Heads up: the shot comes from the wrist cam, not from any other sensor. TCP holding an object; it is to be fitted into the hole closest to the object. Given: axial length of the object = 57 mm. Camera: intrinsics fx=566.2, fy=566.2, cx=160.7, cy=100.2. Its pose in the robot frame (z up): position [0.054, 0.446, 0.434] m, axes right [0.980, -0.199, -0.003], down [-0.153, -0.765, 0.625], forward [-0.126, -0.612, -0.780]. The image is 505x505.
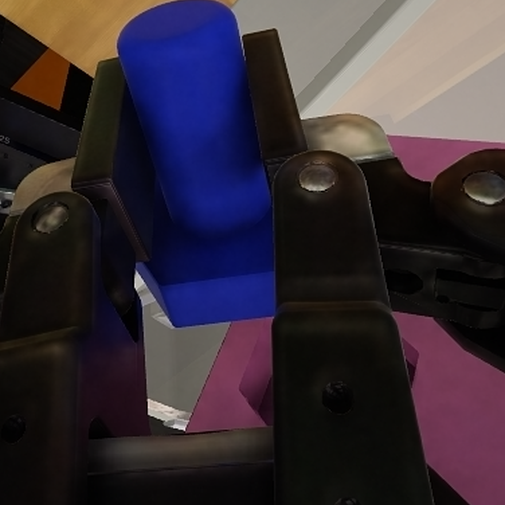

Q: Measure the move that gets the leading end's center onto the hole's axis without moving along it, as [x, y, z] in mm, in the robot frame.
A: [5.4, 1.3, 5.5]

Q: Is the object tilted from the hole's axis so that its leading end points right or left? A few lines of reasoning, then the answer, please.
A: Leading end at (230, 242)
50 mm back along its center line: (181, 51)
If it were straight, that would be at (133, 84)
The difference has a component of 58.1 px right
At about 5.45 px/mm, that's 58.1 / 5.45 = 10.7 mm
Its rear end leans asin(10.7 / 50) = 12° that way, so its leading end points left
=> left

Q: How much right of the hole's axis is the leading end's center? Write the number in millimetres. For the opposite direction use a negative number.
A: -3.5

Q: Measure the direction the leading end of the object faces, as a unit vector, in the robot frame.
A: [0.05, -0.99, 0.13]

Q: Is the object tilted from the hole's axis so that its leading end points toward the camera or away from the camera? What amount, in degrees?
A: toward, 4 degrees

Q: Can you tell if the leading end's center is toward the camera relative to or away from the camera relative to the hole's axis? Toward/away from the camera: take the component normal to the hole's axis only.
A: away

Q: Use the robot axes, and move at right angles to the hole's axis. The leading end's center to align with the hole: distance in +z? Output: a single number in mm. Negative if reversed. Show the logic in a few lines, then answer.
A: Move right ≈ 3.5 mm, along [0.92, 0.22, -0.33]
Move away from the camera ≈ -7.0 mm, along [-0.32, -0.08, -0.94]
z: 3.5 × -0.33 + -7.0 × -0.94 = 5.4 mm
=> +5.4

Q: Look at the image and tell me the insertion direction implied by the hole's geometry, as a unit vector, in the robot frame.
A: [0.23, -0.97, 0.00]

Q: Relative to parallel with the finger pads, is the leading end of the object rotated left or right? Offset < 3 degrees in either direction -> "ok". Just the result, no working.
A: ok
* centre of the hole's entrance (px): (324, 371)
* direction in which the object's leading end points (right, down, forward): [0.25, 0.83, 0.49]
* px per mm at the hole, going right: 3.6
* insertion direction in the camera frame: [0.42, 0.71, 0.57]
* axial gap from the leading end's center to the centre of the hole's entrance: 58.1 mm
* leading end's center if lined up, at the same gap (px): (257, 255)
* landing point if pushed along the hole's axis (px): (301, 356)
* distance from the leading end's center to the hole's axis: 7.8 mm
